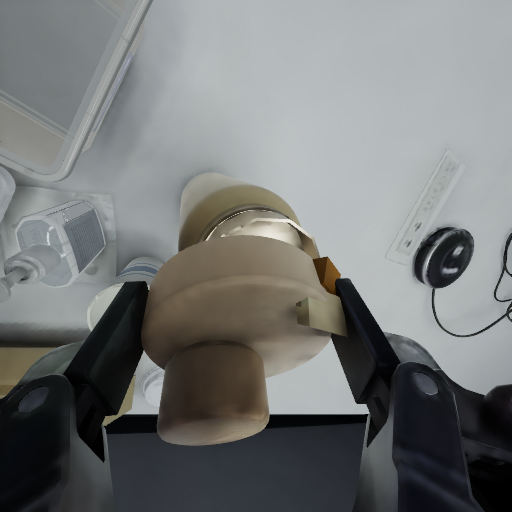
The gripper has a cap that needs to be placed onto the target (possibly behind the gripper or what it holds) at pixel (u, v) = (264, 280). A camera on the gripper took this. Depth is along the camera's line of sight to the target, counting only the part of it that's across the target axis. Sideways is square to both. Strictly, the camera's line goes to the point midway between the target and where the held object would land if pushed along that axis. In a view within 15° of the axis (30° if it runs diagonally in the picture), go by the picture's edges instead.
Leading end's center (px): (239, 301)
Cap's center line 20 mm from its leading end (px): (243, 342)
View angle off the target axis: 33.0°
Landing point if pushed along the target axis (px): (233, 286)

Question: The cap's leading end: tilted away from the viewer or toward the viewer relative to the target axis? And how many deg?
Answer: 14.4° toward

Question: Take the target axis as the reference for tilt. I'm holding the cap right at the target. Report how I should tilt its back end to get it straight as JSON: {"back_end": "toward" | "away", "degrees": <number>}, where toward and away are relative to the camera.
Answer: {"back_end": "toward", "degrees": 14.4}

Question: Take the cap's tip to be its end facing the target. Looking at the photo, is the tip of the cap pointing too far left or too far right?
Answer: It's pointing too far right.

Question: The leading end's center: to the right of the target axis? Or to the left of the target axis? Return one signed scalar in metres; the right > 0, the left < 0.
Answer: -0.0154

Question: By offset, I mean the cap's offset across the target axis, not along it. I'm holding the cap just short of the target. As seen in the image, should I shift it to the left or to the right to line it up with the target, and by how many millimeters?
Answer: To the right, 15.4 mm
